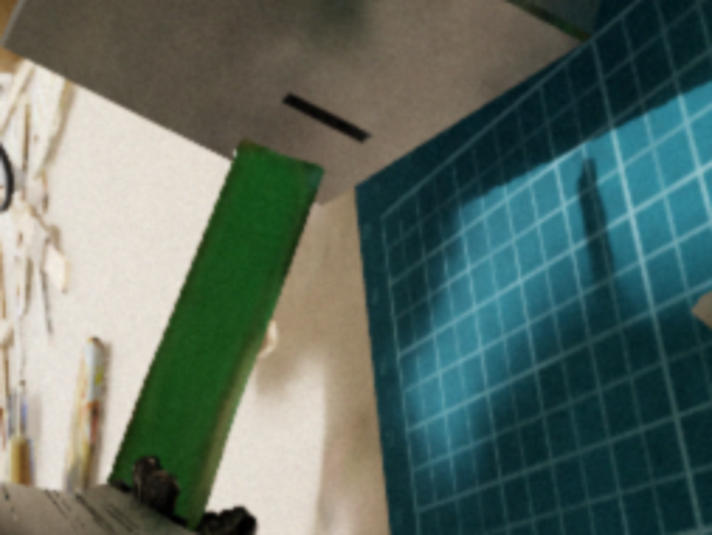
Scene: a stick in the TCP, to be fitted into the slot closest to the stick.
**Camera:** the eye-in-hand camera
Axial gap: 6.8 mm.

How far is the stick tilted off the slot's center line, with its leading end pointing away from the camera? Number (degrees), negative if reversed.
-1
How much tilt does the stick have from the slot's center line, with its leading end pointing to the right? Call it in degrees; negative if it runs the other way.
0
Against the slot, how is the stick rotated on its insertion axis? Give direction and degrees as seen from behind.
Anticlockwise 11°
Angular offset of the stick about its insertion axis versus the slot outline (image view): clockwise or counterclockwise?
counterclockwise
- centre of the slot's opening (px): (326, 118)
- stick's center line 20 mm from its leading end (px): (218, 327)
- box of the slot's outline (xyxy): [280, 92, 373, 143]
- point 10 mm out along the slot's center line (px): (298, 197)
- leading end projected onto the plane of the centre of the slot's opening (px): (302, 99)
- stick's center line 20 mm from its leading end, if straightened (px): (218, 327)
